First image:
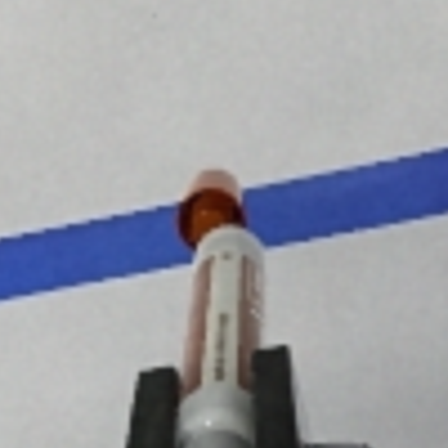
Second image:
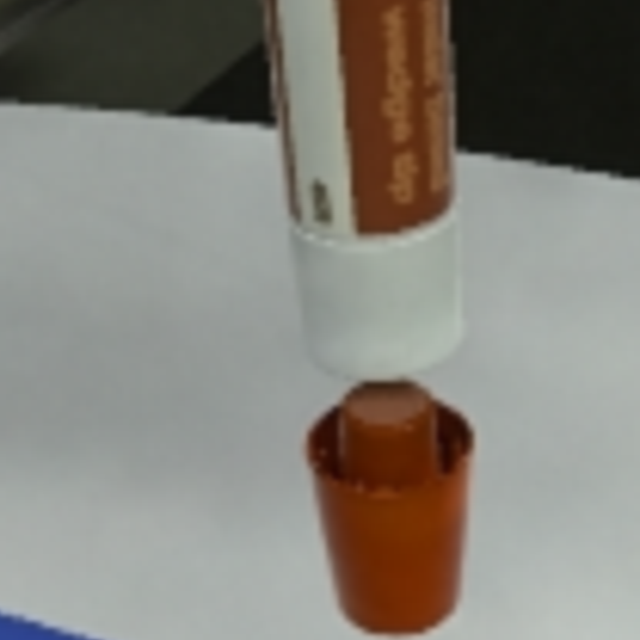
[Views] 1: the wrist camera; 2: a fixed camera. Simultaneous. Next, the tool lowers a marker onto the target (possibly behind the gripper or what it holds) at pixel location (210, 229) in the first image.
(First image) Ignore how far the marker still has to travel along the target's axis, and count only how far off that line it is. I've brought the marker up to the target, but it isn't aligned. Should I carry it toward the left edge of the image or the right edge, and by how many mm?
The left edge, 6 mm
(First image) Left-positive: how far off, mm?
-6 mm
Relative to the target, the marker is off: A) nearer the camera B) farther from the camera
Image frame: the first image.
B
